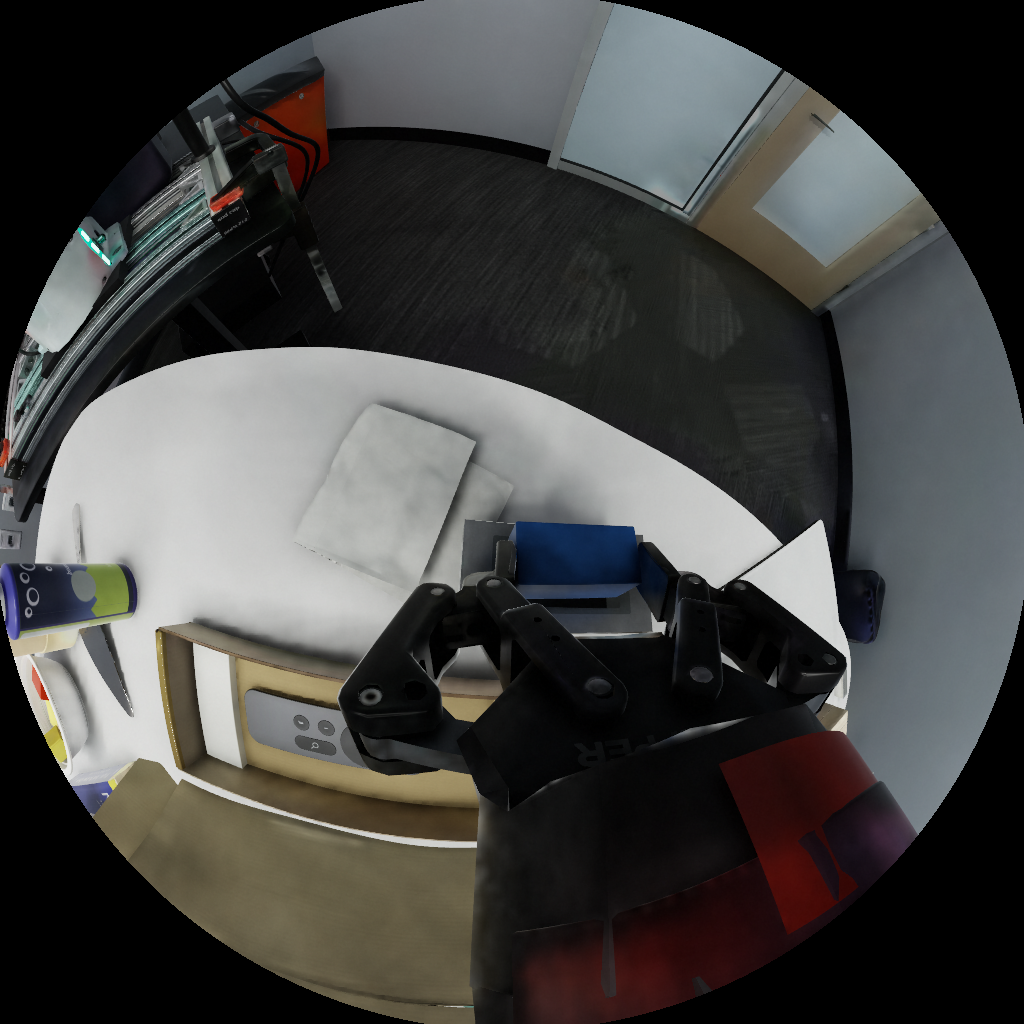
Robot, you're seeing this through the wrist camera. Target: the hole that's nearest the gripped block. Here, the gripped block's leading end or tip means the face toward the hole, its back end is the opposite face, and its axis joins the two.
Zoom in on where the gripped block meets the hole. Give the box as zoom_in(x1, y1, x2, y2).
zoom_in(430, 450, 640, 660)
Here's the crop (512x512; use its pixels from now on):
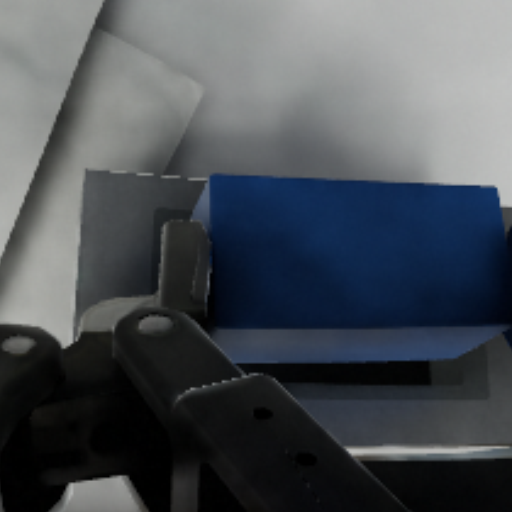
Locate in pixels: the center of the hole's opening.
(326, 308)
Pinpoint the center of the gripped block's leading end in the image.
(323, 296)
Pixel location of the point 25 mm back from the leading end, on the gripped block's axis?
(364, 258)
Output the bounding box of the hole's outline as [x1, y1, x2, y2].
[178, 224, 464, 385]
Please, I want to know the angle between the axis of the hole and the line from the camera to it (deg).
24°
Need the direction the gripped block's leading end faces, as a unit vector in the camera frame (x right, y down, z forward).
[-0.18, 0.43, 0.88]
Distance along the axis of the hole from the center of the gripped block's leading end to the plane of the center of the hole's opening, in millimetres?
2.8 mm
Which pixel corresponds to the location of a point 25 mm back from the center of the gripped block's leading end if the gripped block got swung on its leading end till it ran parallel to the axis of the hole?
(364, 259)
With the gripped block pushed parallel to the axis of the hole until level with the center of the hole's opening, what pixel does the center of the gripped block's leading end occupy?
(319, 300)
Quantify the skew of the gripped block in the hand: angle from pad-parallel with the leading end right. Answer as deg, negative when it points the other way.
-9
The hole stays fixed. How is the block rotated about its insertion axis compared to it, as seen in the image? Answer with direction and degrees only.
counterclockwise 3 degrees
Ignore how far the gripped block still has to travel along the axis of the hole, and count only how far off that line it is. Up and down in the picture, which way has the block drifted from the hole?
Up
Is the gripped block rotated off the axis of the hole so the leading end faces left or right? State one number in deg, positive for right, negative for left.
0
